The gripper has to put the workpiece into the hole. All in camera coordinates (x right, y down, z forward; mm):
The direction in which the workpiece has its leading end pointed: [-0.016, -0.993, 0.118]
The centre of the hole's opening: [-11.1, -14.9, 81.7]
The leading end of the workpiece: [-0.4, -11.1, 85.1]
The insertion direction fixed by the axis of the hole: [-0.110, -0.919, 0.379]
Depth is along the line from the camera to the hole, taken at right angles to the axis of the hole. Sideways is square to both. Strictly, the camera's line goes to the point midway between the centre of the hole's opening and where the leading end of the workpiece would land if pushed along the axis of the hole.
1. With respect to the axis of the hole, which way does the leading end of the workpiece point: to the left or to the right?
Right

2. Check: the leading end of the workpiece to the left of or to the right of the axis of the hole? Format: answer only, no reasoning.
Right

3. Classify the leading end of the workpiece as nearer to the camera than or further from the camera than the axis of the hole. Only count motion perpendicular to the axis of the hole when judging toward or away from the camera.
Further

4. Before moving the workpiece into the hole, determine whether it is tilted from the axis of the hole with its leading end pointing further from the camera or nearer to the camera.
Nearer
